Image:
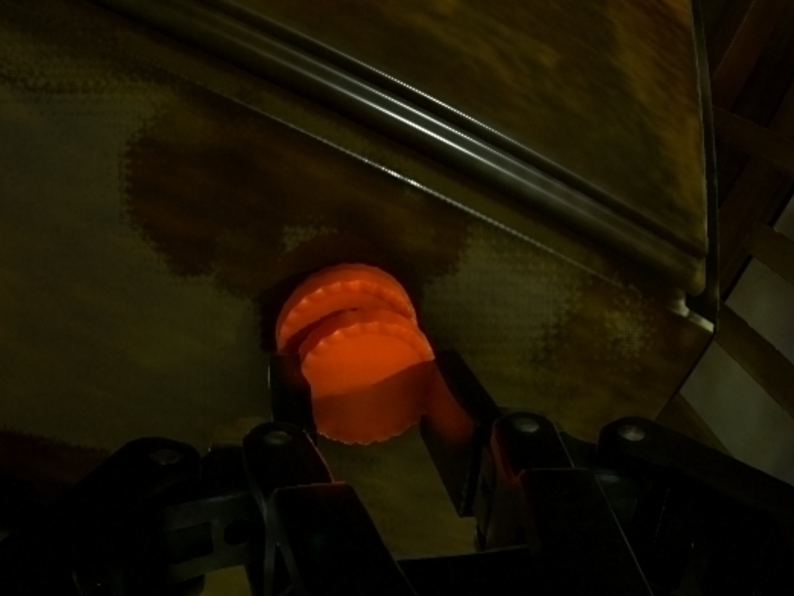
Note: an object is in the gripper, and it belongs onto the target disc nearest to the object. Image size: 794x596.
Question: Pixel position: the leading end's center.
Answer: [363, 370]
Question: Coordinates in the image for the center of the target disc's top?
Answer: [348, 346]
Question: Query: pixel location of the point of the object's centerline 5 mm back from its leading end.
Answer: [366, 382]
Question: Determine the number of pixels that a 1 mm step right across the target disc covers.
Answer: 4.5
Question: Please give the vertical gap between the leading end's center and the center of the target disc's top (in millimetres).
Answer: 1.6 mm
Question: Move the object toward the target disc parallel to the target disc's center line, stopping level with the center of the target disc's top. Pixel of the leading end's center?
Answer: [361, 366]
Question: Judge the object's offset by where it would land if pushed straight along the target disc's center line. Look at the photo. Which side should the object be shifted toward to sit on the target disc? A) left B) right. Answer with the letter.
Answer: A
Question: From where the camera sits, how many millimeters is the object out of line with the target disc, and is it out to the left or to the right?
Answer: 1.6 mm, to the right
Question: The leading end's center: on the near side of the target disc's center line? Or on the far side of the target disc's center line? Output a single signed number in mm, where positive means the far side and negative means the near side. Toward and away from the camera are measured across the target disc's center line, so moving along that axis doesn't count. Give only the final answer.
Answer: 6.1
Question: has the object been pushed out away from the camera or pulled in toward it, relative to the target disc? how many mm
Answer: pushed out away from the camera, 6.1 mm
